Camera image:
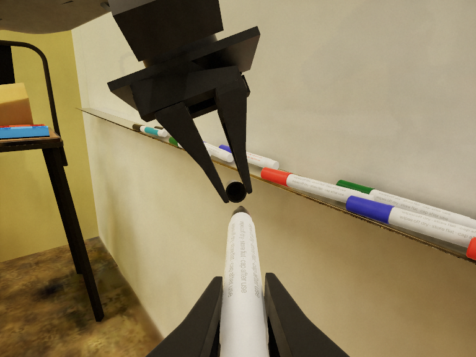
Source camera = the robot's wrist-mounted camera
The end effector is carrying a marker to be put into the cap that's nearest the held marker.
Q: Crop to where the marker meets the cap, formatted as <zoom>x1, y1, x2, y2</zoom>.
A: <zoom>180, 150, 280, 250</zoom>
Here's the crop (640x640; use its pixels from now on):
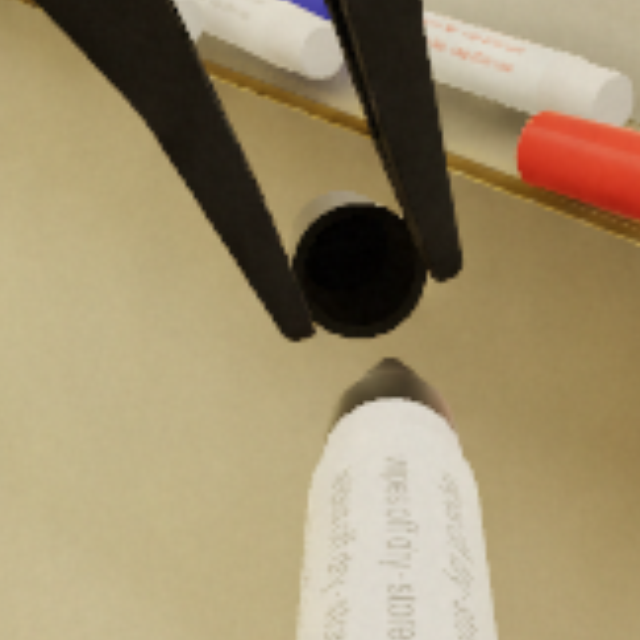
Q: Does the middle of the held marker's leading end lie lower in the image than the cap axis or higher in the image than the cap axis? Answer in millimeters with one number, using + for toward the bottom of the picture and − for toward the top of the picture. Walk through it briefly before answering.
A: Leading end at (390, 367), cap at (359, 271)
Gap along the axis ≈ 35.2 mm
Pushed straight in, it lands at (366, 324)
Its miss has a component of 52.9 px toward the bottom of the picture
Scale that way ≈ 7.68 px/mm
Offset = 52.9 / 7.68 = 6.9 mm
So: 6.9
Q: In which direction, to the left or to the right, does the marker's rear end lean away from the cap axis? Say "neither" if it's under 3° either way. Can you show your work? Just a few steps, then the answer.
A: Leading end at (390, 367)
50 mm back along its center line: (394, 575)
If it were straight, that would be at (442, 462)
The difference has a component of 46.0 px to the left
At about 11.75 px/mm, that's 46.0 / 11.75 = 3.9 mm
Its rear end leans asin(3.9 / 50) = 4° that way, so its leading end points to the right
So: left
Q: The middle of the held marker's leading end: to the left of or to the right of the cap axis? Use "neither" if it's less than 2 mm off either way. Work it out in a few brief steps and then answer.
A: Leading end at (390, 367), cap at (359, 271)
Gap along the axis ≈ 35.2 mm
Pushed straight in, it lands at (366, 324)
Its miss has a component of 6.8 px to the right
Scale that way ≈ 7.65 px/mm
Offset = 6.8 / 7.65 = 0.9 mm
So: neither
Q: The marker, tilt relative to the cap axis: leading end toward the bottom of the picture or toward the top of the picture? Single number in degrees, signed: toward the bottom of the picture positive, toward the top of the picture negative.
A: -11
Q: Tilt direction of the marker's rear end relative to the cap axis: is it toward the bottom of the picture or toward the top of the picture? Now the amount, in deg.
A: down, 11°
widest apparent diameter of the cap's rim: 111 px
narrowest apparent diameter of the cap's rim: 108 px
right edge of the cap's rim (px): (414, 270)
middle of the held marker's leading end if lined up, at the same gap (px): (382, 305)
